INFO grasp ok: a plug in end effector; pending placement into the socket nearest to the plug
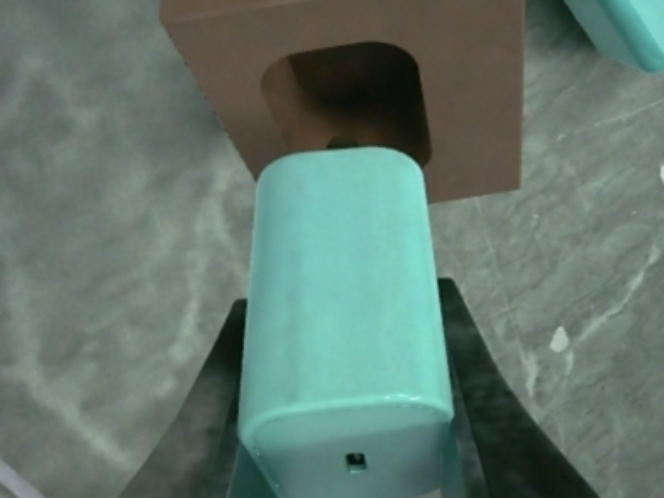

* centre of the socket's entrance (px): (354, 124)
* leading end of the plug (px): (345, 160)
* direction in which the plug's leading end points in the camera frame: [-0.10, -0.75, 0.65]
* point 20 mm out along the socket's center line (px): (361, 211)
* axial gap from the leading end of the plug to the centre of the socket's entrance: 5.3 mm
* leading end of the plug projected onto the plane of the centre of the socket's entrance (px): (344, 138)
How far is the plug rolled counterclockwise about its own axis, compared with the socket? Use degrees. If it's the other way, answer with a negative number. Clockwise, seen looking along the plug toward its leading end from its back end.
-6
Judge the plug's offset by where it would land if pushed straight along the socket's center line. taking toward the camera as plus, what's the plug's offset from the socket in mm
-4.5 mm
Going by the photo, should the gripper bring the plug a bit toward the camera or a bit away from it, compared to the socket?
A bit toward the camera, 4.5 mm.
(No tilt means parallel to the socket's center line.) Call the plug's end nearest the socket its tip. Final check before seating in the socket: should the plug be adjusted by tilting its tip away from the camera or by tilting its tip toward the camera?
It should be adjusted by tilting its tip 7° toward the camera.
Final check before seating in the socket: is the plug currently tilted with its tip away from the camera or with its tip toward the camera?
It is tilted with its tip 7° away from the camera.
